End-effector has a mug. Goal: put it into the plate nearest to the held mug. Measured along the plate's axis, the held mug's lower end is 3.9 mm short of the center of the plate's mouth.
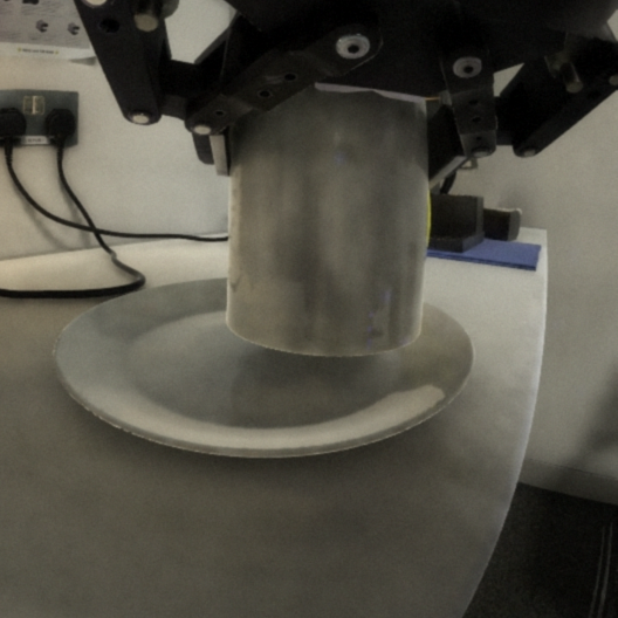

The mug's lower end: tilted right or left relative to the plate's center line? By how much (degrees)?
left, 1°
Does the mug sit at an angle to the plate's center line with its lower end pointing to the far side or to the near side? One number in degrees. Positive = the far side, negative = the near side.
-5
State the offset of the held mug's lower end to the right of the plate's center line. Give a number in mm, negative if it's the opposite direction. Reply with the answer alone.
+26.4
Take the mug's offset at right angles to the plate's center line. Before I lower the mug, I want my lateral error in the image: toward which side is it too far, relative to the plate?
The right.
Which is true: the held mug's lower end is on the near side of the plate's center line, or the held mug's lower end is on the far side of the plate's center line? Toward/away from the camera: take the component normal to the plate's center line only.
near side
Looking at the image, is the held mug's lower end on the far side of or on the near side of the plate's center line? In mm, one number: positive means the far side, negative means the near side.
-13.2
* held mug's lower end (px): (323,323)
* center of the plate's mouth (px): (264,320)
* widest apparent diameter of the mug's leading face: 194 px
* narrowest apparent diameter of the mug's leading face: 54 px
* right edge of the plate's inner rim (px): (451,320)
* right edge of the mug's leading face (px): (415,325)
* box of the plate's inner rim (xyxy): [59, 277, 468, 446]
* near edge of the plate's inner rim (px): (232,446)
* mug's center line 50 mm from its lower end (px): (328,204)
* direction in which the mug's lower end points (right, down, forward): [-0.02, 1.00, 0.08]
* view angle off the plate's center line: 70°
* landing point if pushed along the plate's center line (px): (323,332)
